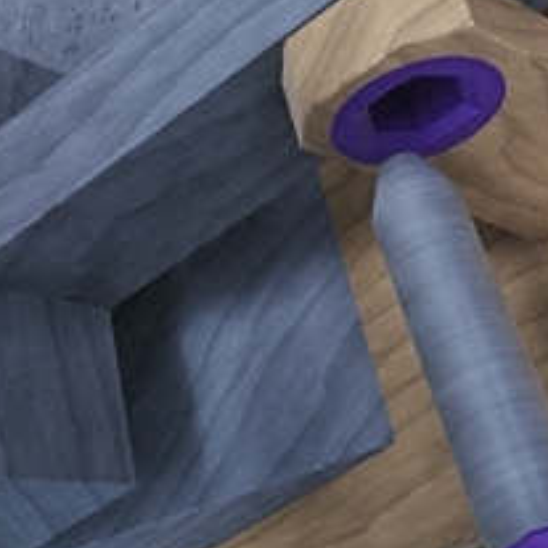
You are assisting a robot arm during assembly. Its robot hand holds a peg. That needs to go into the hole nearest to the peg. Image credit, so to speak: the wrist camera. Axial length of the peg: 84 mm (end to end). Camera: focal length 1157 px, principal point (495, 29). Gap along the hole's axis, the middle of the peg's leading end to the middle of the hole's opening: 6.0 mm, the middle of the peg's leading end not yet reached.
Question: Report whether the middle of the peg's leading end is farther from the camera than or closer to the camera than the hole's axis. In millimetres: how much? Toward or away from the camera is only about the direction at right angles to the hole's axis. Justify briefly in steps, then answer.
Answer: Leading end at (399, 166), hole at (419, 110)
Gap along the axis ≈ 6.0 mm
Pushed straight in, it lands at (381, 111)
Its miss has a component of 11.9 px closer to the camera
Scale that way ≈ 5.64 px/mm
Offset = 11.9 / 5.64 = 2.1 mm
=> 2.1 mm closer
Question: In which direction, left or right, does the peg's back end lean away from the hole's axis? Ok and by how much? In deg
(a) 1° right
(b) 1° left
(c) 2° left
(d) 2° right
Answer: d
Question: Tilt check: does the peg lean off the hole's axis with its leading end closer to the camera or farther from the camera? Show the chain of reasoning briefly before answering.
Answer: If it were straight, the peg would be seen about 61° from end-on
It's seen about 52° from end-on
Its back end leans 61 - 52 = 9° closer to the camera, so its leading end points farther from the camera
=> Farther
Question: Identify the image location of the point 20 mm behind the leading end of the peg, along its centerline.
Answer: (474, 358)
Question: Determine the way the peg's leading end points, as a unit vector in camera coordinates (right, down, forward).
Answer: [-0.34, -0.66, 0.67]
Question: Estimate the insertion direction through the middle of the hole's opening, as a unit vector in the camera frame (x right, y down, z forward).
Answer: [-0.33, -0.77, 0.55]
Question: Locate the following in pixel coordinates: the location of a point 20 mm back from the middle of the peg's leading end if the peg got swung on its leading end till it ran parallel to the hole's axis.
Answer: (471, 377)
